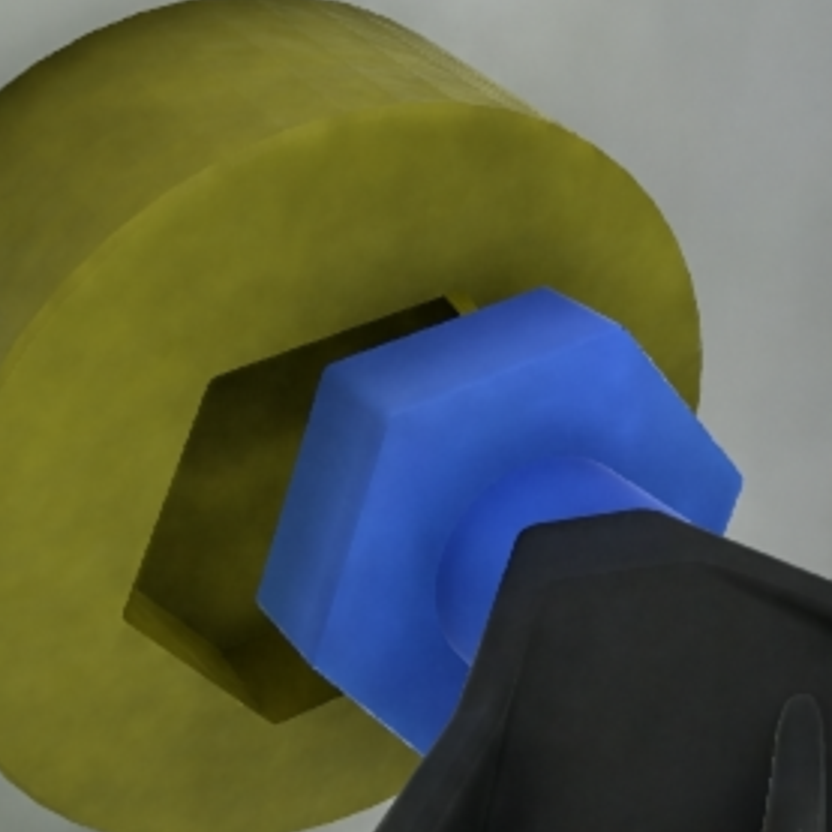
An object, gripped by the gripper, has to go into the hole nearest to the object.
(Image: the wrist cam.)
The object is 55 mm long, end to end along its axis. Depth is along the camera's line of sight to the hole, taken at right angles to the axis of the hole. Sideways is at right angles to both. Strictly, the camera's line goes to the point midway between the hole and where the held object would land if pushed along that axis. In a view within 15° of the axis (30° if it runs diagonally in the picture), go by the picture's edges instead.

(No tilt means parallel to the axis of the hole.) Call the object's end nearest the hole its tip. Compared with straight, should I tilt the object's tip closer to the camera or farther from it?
Closer to the camera.
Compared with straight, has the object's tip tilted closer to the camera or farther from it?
Farther from the camera.
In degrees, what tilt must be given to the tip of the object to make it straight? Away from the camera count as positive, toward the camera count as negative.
-10°
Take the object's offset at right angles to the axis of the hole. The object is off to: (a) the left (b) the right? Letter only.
b
